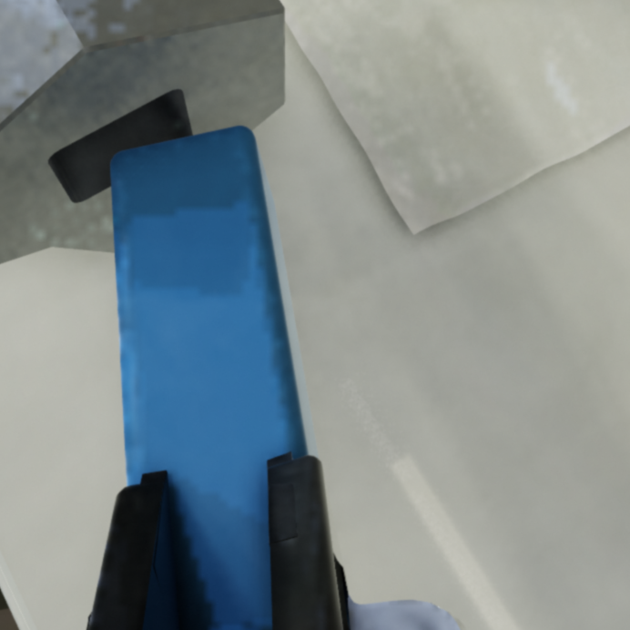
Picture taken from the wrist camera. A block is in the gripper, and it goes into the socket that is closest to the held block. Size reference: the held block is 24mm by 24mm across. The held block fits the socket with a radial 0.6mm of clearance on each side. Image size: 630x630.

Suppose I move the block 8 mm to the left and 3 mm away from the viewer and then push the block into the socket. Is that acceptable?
Not yet. Swing the block's rear end 20° to the right and 19° away from the viewer, pivoting on its leading end. Roll it 3° clockwise, as seen from its rear end. Then make that move, and guide it straight in.

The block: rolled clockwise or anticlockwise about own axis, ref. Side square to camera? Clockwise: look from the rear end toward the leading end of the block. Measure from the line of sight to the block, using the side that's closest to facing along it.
anticlockwise

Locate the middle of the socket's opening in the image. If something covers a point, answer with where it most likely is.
(125, 148)

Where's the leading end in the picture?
(194, 174)

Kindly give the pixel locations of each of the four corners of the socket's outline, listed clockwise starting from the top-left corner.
(44, 157), (181, 84), (194, 140), (74, 206)

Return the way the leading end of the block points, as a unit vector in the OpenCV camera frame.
[-0.16, -0.76, 0.63]

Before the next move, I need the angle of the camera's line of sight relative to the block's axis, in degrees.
53°

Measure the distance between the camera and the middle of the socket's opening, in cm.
18.4 cm

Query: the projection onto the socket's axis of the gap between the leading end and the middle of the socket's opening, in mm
12 mm

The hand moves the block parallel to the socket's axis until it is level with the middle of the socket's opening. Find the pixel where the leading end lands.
(161, 119)

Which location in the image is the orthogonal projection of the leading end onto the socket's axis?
(157, 203)
